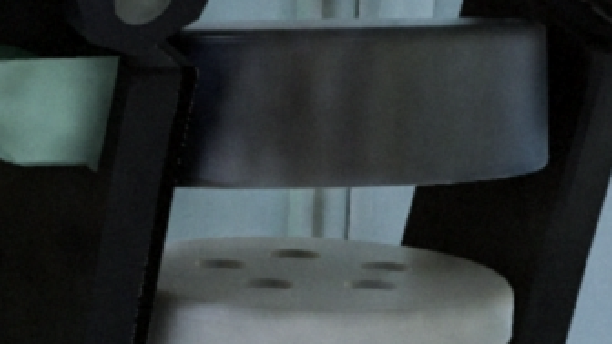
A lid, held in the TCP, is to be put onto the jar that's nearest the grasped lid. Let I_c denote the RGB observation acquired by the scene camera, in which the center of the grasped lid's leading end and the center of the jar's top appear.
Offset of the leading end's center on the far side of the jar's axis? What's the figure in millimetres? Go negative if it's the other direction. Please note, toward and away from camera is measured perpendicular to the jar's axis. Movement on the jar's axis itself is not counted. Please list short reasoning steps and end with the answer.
Leading end at (318, 171), jar at (308, 270)
Gap along the axis ≈ 9.5 mm
Pushed straight on, it lands at (314, 270)
Its miss has a component of 0.1 px away from the camera
Scale that way ≈ 2.02 px/mm
Offset = 0.1 / 2.02 = 0.0 mm
So: 0.0
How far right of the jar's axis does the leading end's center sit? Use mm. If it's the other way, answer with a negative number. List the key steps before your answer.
Leading end at (318, 171), jar at (308, 270)
Gap along the axis ≈ 9.5 mm
Pushed straight on, it lands at (314, 270)
Its miss has a component of 5.7 px right
Scale that way ≈ 10.52 px/mm
Offset = 5.7 / 10.52 = 0.5 mm
So: 0.5
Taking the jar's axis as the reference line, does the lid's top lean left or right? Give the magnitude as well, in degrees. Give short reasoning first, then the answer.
Leading end at (318, 171)
10 mm back along its center line: (315, 65)
If it were straight, that would be at (322, 66)
The difference has a component of 6.8 px left
At about 10.65 px/mm, that's 6.8 / 10.65 = 0.6 mm
Its top leans asin(0.6 / 10) = 3° that way, so its leading end points right
So: Left, 3°
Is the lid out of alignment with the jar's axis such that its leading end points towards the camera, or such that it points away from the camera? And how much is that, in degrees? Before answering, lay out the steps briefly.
If it were straight, the lid would be seen about 81° from end-on
It's seen about 86° from end-on
Its top leans 86 - 81 = 5° away from the camera, so its leading end points towards the camera
So: Towards, 5°
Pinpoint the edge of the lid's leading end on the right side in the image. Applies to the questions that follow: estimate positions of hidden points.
(547, 167)
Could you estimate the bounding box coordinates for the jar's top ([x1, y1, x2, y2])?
[102, 232, 513, 313]
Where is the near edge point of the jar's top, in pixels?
(306, 312)
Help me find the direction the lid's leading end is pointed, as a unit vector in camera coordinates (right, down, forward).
[0.02, 0.99, 0.11]
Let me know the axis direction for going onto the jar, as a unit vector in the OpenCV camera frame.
[-0.05, 0.98, 0.18]
